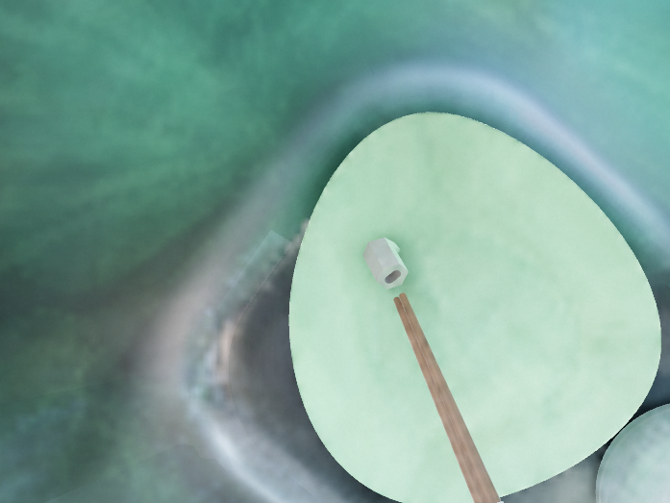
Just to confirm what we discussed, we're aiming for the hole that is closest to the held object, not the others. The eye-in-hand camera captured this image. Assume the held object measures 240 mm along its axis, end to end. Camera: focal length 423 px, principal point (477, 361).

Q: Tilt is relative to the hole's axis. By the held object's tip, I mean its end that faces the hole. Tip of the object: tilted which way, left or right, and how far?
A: 4° to the right
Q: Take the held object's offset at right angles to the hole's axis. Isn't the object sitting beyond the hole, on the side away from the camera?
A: No
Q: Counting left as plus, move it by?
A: -2 mm
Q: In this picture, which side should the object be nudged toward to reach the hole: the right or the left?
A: It should be nudged toward the right.
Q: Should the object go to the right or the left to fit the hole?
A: It should go to the right.
